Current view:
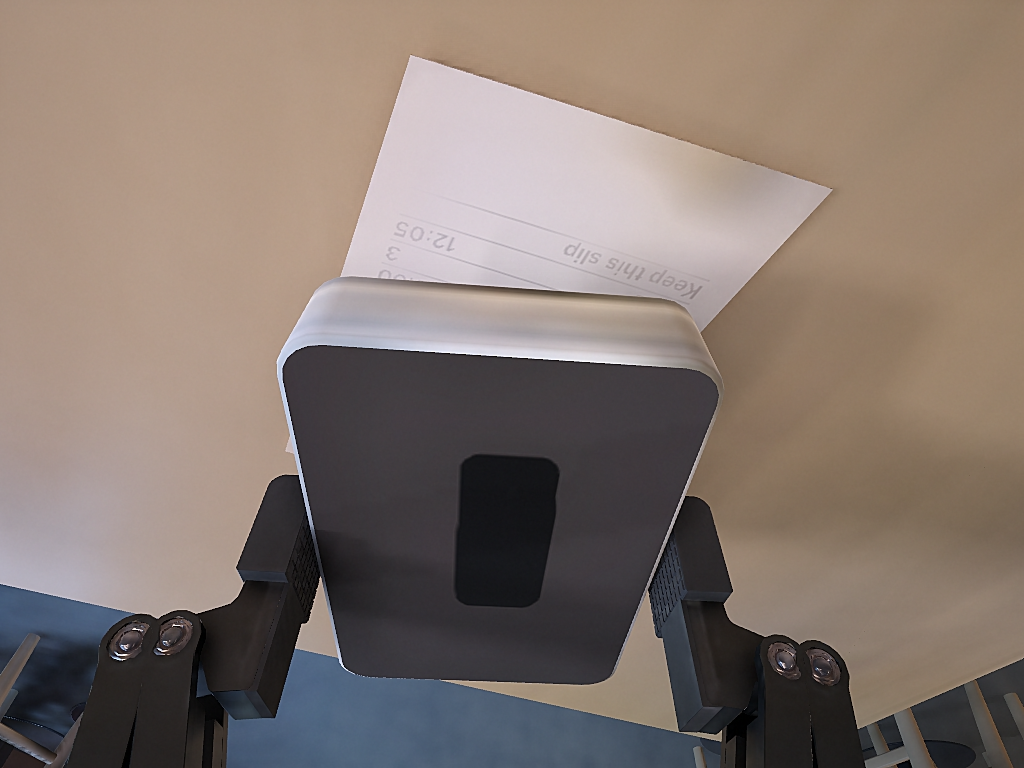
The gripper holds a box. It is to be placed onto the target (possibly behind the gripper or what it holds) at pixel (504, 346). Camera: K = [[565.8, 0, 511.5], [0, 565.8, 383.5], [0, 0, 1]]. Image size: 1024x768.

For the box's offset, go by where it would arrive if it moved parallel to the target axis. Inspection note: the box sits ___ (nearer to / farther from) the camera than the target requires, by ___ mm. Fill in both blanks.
Farther from, 6.0 mm
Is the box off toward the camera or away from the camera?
away from the camera
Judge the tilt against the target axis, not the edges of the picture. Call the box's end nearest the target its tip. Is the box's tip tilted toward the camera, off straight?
No.
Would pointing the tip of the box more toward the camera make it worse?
No
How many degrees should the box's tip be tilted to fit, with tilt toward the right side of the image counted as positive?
2°
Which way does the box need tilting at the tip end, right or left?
Right
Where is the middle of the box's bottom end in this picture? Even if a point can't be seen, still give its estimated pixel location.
(491, 486)
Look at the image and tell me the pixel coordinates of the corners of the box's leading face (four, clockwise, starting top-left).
(305, 269), (703, 298), (601, 615), (358, 604)
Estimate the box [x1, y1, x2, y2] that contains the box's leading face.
[305, 269, 703, 615]
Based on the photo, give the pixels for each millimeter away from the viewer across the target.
3.3
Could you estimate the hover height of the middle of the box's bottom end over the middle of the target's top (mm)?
38.6
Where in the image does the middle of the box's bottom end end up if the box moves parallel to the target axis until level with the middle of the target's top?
(500, 365)
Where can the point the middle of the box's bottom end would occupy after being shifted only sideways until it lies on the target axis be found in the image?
(495, 466)
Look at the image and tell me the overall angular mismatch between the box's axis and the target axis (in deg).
3
